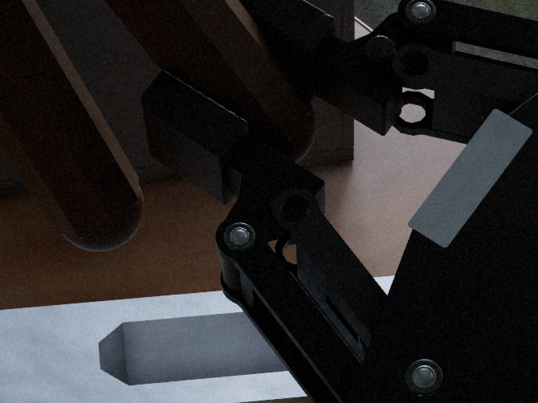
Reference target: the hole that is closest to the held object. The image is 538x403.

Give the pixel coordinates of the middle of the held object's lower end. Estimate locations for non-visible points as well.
(206, 198)
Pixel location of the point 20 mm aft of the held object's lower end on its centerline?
(148, 114)
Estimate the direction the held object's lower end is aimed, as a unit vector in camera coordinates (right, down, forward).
[0.44, 0.68, 0.59]
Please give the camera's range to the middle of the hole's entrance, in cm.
39.3 cm
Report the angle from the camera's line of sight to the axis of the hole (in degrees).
48.6 deg
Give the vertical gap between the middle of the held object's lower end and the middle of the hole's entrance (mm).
31.1 mm
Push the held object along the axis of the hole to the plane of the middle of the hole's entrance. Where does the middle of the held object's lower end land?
(212, 332)
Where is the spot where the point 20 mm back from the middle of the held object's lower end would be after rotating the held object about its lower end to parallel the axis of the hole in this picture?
(201, 104)
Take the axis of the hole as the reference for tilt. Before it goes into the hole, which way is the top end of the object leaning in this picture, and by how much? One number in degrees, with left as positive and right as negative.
27.0°
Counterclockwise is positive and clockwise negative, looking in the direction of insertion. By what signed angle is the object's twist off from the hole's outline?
-3.0°
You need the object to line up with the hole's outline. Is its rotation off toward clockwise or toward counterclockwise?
It's off toward clockwise.
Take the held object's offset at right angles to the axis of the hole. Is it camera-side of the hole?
No.
